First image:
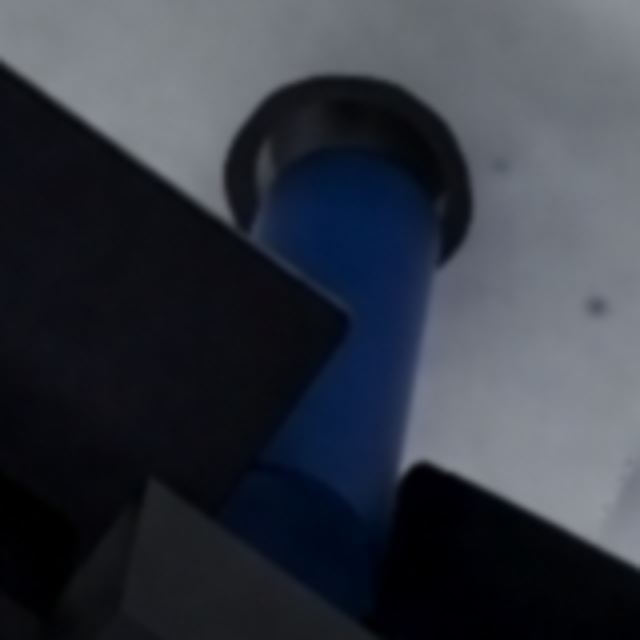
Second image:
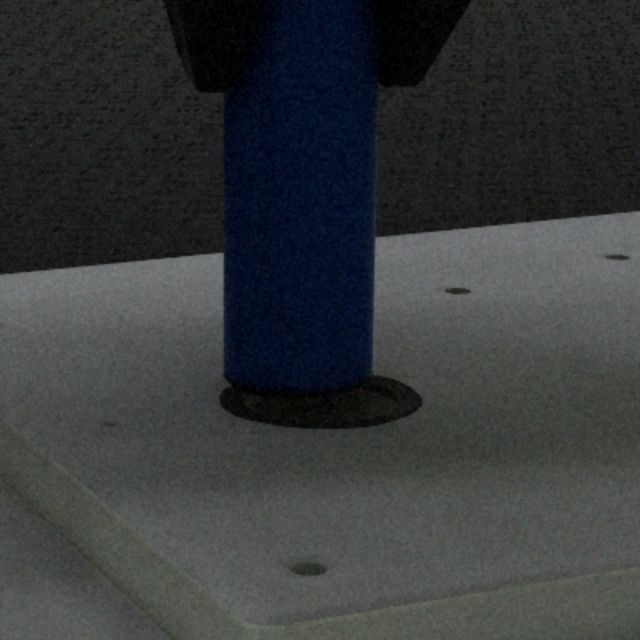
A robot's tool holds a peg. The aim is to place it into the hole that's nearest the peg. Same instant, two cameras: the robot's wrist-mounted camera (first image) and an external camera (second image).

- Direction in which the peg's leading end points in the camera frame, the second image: [0.01, 0.95, 0.31]
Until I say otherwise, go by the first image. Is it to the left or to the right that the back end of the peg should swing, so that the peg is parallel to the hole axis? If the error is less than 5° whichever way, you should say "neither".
neither
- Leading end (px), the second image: [297, 378]
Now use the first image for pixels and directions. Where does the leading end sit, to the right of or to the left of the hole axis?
Right
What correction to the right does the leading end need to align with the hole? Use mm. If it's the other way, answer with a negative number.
-1.0
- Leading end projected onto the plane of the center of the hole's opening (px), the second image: [297, 393]
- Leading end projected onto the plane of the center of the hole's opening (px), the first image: [352, 219]
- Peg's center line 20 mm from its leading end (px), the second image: [299, 199]
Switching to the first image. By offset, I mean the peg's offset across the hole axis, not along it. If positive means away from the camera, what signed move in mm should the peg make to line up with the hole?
-2.9 mm
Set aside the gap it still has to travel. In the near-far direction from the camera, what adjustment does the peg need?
Move it nearer the camera.
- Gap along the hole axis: 1.7 mm
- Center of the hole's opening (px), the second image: [320, 398]
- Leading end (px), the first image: [349, 228]
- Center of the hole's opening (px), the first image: [349, 187]
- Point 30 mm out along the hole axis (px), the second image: [324, 124]
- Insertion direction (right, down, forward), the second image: [0.01, 0.96, 0.29]
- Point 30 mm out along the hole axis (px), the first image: [297, 370]
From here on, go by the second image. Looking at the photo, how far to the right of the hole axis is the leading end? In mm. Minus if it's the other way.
-2.5
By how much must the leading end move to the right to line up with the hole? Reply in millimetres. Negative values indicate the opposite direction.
2.5
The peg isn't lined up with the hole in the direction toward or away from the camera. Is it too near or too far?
Too far
